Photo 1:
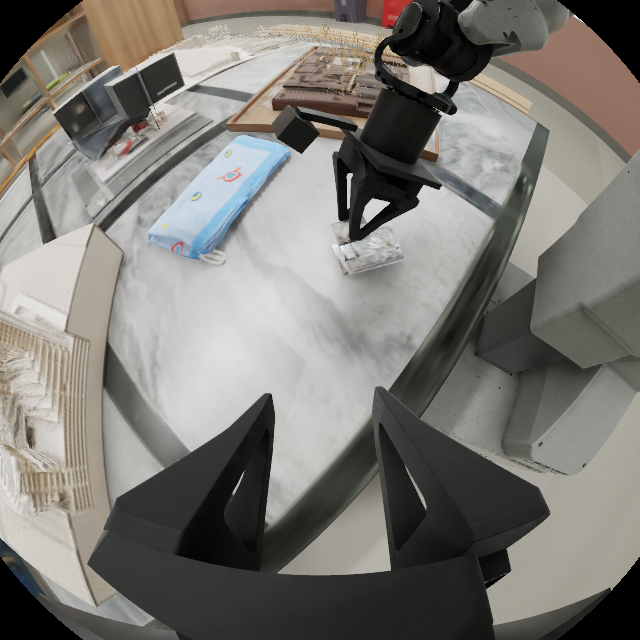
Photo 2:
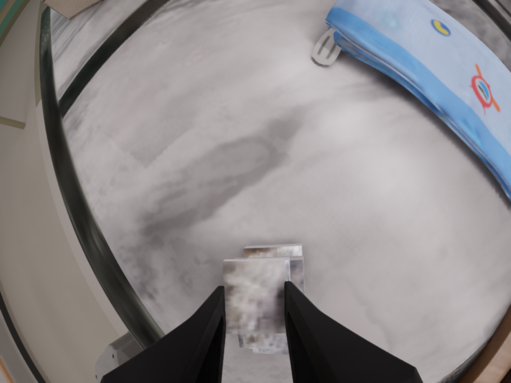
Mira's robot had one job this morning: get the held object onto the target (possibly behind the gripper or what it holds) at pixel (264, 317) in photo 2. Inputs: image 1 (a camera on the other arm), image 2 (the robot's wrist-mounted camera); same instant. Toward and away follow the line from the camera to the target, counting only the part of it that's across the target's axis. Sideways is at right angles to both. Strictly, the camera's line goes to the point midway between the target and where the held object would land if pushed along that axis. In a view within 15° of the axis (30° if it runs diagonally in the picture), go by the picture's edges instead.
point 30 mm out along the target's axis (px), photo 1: [375, 226]
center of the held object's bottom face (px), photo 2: [254, 294]
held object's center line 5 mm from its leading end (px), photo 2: [254, 297]
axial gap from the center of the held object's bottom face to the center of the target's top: 2.6 cm
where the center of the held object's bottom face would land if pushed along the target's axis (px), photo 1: [350, 245]
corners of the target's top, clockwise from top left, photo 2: [236, 281], [287, 281], [289, 349], [243, 347]

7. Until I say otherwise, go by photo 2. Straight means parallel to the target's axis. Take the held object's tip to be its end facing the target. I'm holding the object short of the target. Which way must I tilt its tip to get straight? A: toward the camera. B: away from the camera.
A

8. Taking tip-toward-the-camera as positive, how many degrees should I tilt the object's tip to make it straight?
12.7 degrees
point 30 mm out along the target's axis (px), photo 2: [254, 342]
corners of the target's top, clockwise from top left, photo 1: [347, 235], [386, 227], [396, 247], [356, 257]
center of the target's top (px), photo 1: [372, 241]
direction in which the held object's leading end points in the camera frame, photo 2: [0.00, 0.19, 0.98]

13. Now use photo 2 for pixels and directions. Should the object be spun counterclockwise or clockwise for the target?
Counterclockwise

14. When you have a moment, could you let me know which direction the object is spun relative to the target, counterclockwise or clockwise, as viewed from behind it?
Clockwise

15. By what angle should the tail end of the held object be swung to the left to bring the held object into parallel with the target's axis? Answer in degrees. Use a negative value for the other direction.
8.2

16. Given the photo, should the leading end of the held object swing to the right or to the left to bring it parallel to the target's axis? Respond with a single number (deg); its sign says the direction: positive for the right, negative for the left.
8.2
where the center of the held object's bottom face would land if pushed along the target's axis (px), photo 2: [263, 278]
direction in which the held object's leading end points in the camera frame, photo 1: [0.22, 0.47, 0.86]

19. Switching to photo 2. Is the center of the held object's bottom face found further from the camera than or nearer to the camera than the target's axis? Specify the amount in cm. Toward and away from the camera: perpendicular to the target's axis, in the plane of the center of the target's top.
2.6 cm nearer

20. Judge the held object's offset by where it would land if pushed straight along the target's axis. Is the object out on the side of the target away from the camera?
No
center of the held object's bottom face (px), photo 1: [351, 232]
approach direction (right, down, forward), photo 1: [0.02, 0.32, 0.95]
